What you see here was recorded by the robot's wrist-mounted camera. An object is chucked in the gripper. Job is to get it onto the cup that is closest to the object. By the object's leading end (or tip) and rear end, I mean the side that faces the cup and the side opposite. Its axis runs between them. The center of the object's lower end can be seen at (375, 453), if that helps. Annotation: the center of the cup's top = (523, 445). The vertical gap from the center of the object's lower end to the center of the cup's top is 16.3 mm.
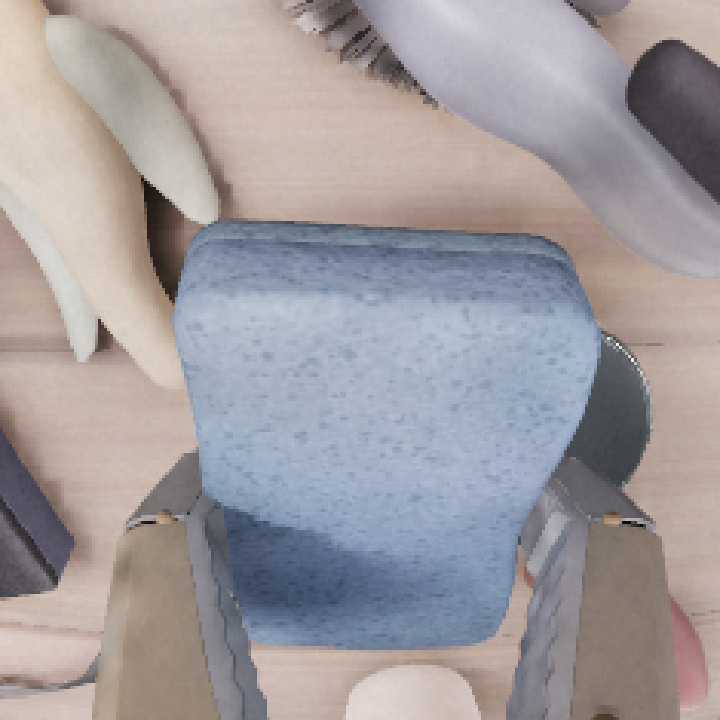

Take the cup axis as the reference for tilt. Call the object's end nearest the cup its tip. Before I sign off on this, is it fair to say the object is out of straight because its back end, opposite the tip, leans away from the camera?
Yes

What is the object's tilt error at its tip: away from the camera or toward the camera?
The tip is off by 14° toward the camera.

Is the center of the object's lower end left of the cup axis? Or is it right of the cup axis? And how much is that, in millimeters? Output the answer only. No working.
left, 32 mm

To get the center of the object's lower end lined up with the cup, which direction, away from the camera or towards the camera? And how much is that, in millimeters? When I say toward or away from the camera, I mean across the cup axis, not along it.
away, 19 mm

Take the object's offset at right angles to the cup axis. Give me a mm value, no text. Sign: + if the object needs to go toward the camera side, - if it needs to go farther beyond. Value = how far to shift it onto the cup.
-19

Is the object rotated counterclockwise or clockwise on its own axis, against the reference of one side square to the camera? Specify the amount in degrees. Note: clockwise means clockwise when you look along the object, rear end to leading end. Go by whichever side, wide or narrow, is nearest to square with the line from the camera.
clockwise, 3°

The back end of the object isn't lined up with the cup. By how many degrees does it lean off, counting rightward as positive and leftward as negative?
-4°

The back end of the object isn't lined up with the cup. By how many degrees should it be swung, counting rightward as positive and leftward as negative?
+4°

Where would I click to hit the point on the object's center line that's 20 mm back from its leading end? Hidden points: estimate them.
(378, 536)

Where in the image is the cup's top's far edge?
(537, 543)

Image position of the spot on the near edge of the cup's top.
(502, 320)

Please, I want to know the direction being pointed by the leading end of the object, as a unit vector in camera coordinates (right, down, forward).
[0.01, -0.65, 0.76]

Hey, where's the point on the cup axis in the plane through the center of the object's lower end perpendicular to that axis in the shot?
(538, 488)

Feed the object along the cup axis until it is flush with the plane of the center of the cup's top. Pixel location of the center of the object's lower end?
(372, 410)
